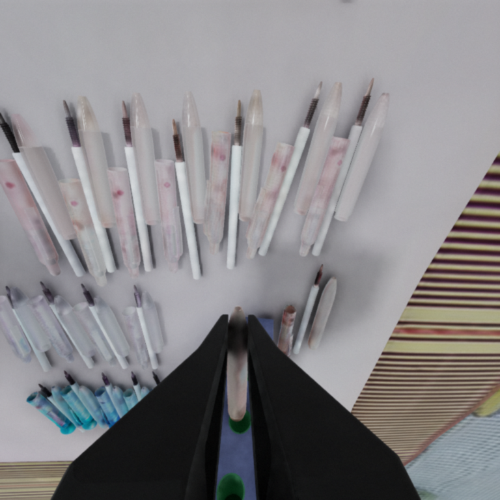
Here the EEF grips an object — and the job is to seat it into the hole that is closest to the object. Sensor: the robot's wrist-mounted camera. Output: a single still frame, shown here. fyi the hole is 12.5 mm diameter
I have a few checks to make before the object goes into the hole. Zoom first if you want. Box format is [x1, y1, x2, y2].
[190, 350, 290, 450]
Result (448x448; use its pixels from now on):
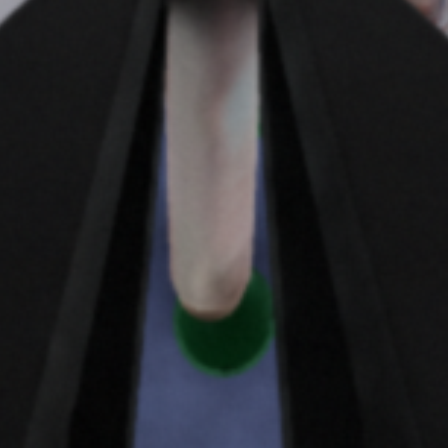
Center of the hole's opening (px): (225, 315)
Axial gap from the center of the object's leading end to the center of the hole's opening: 1.8 mm
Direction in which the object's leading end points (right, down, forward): [-0.03, 0.87, 0.49]

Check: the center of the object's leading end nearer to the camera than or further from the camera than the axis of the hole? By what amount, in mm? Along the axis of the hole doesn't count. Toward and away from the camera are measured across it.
Further, 3.2 mm

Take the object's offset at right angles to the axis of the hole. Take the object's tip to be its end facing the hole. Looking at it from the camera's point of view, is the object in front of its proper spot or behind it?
behind
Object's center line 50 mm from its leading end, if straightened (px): (201, 64)
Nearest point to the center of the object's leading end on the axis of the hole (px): (224, 308)

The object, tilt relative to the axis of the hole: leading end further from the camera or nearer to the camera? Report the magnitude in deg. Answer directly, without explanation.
Nearer, 1.9°

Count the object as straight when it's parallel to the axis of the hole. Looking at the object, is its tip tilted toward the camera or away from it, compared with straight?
toward

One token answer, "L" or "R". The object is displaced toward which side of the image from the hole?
L

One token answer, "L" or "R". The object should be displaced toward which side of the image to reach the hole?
R

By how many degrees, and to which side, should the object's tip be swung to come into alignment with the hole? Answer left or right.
1.5 degrees, right
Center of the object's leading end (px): (210, 283)
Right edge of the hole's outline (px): (271, 310)
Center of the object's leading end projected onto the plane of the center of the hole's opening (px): (211, 289)
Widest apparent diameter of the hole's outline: 108 px
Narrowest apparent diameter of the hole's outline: 93 px
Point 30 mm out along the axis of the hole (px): (221, 196)
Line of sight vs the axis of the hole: 22.6°
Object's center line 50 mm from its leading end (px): (212, 50)
